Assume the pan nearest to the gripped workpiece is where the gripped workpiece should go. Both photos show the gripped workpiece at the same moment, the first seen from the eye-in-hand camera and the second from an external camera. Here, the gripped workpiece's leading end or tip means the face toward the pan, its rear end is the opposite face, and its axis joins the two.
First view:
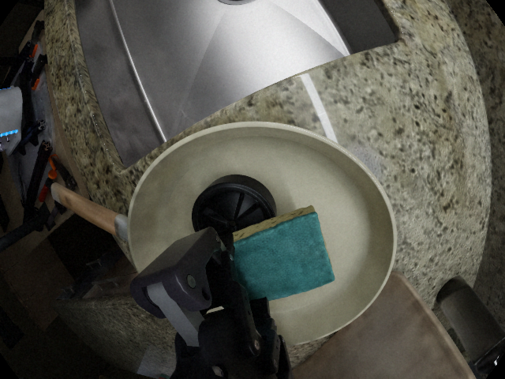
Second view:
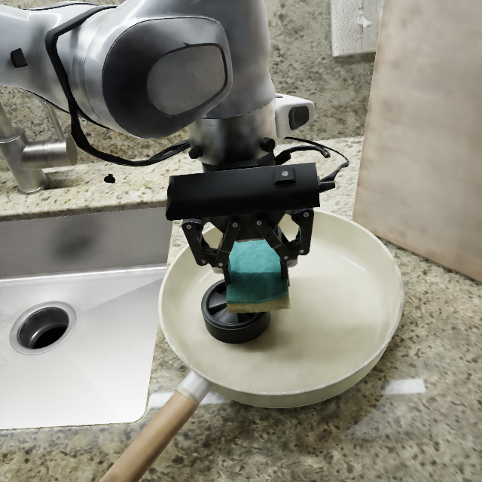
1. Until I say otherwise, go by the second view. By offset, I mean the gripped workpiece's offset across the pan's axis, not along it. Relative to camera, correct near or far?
Near
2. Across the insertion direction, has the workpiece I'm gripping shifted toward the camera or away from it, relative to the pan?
It has shifted away from the camera.
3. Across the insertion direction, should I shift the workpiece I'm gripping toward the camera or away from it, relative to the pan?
I should shift it toward the camera.
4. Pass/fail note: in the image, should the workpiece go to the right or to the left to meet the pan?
To the right
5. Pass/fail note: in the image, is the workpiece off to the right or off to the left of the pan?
Off to the left
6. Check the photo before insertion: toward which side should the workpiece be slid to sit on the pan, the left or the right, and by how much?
The right, 21 mm
